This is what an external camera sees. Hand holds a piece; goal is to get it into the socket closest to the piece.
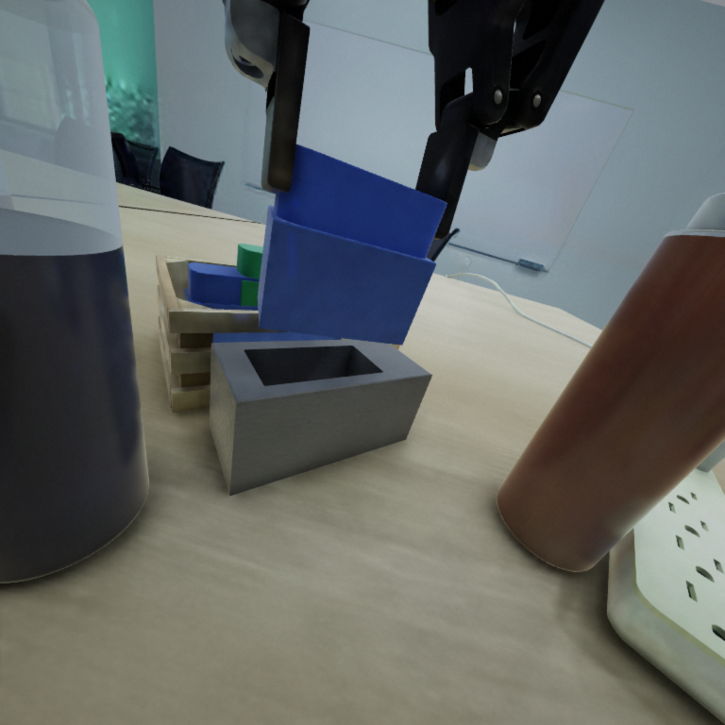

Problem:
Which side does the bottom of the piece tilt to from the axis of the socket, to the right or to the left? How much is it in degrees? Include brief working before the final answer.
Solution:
Bottom at [330, 320]
50 mm back along its center line: [362, 200]
If it were straight, that would be at [356, 198]
The difference has a component of 6.0 px to the right
At about 2.7 px/mm, that's 6.0 / 2.7 = 2.2 mm
Its back end leans asin(2.2 / 50) = 3° that way, so its bottom points to the left
=> left, 3°
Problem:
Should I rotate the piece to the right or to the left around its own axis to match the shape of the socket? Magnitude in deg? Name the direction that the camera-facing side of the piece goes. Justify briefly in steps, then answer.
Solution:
Across its bottom, its midline runs from [258, 310] to [390, 329]
Matched to the socket, that would run from [261, 319] to [383, 321]
So it's rolled about 15° to the left
=> right, 15°
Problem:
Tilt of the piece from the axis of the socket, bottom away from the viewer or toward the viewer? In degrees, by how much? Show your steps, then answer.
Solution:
If it were straight, the piece would be seen about 71° from end-on
It's seen about 67° from end-on
Its back end leans 71 - 67 = 4° toward the viewer, so its bottom points away from the viewer
=> away, 4°
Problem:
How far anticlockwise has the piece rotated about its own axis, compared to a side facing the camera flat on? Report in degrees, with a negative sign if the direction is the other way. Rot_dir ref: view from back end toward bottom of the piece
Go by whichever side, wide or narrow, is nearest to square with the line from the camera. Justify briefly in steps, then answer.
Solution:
Across its bottom, its midline runs from [258, 310] to [390, 329]
Square to the camera, that would run from [261, 301] to [395, 339]
So it's rolled about 19° anticlockwise
=> 19
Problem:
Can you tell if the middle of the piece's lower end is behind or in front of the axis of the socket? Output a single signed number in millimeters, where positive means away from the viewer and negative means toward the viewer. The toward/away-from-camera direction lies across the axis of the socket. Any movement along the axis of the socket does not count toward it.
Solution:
-4.8
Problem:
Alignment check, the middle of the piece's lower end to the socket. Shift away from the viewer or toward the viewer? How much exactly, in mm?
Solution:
away, 4.8 mm
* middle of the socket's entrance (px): [317, 361]
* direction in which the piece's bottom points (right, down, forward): [-0.29, 0.82, 0.49]
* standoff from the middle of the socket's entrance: 24.3 mm
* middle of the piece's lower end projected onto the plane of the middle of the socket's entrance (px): [321, 366]
